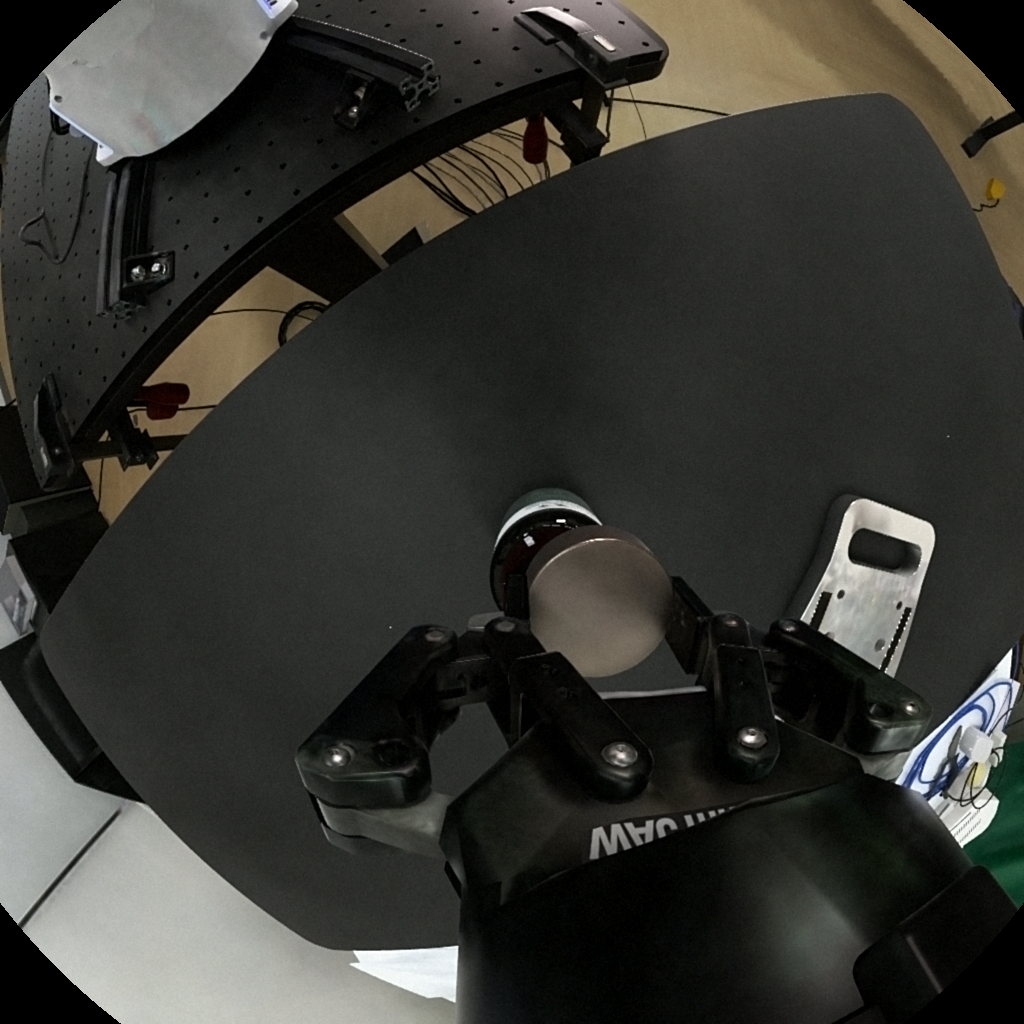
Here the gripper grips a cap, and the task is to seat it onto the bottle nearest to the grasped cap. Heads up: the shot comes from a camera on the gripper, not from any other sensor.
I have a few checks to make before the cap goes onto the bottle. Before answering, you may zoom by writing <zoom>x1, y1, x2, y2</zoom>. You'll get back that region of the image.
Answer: <zoom>450, 480, 710, 740</zoom>
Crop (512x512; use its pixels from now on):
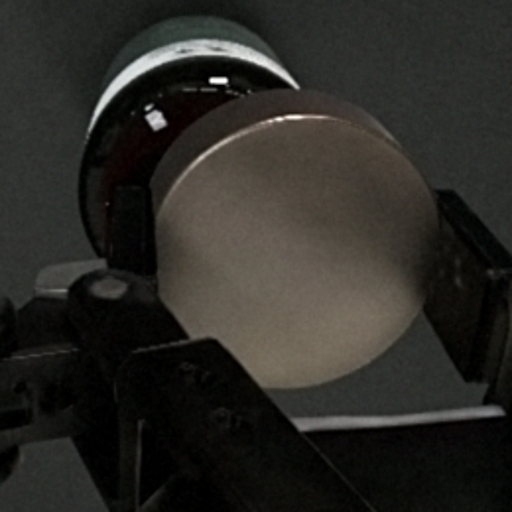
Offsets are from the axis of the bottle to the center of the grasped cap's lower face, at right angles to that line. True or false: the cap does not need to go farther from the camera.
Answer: False
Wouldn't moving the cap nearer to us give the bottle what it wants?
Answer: No
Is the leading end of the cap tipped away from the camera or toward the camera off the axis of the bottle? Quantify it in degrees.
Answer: Toward, 3 degrees
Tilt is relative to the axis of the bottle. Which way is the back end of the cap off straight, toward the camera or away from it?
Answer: Away from the camera, by 3°.
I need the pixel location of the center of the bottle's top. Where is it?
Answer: [217, 239]
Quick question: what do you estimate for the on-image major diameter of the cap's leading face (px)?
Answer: 277 px
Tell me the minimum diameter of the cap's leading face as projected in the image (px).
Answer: 247 px
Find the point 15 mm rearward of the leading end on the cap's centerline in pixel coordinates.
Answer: [294, 256]
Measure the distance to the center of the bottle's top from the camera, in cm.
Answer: 18.4 cm
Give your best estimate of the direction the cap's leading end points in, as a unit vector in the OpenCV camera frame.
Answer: [0.00, -0.23, 0.97]
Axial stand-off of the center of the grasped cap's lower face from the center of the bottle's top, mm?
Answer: 11.1 mm
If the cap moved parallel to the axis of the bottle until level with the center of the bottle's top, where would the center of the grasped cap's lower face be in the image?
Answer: [273, 203]
